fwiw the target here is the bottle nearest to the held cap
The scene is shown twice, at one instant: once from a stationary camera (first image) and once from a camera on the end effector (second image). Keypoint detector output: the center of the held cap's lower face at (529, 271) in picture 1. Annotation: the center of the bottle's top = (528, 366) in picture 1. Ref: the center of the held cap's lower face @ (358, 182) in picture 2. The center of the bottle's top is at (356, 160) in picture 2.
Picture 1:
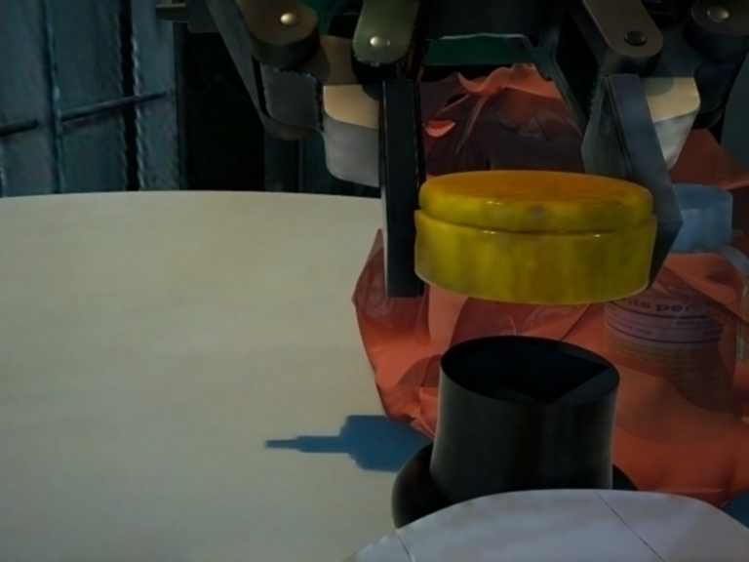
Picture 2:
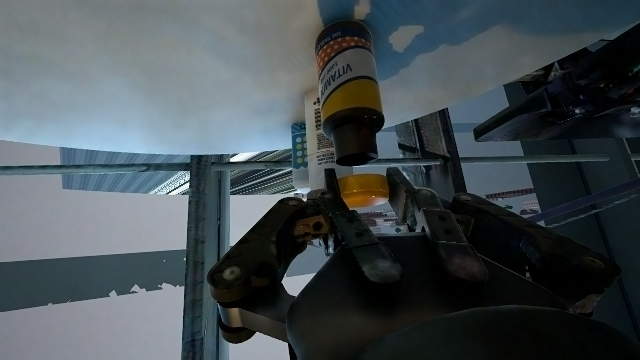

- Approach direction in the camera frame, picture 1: [-0.02, 0.95, 0.30]

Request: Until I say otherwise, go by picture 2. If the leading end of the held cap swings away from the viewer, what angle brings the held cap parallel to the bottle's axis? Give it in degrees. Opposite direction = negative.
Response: -2

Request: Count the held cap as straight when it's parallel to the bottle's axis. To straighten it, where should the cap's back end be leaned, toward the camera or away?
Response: It should be leaned away from the camera.
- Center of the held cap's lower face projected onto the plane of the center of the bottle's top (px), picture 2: (356, 159)

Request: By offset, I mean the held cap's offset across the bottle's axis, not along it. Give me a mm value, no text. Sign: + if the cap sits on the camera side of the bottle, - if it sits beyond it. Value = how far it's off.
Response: 2.2

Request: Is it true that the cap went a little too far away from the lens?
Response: No
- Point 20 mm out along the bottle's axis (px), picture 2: (359, 186)
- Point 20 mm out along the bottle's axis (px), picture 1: (537, 259)
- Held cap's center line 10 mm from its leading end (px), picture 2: (360, 195)
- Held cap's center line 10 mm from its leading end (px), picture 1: (532, 215)
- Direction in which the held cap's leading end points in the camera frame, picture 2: [-0.06, -0.96, 0.28]
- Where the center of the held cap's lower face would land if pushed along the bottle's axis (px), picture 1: (522, 362)
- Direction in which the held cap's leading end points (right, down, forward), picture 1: [-0.01, 0.96, 0.26]

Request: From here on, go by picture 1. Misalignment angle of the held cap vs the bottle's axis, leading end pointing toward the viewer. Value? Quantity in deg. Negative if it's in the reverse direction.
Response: 2

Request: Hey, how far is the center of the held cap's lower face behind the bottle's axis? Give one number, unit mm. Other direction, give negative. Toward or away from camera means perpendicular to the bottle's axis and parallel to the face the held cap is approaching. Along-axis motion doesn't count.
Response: 1.8

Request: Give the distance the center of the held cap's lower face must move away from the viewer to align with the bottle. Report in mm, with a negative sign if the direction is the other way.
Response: -1.8
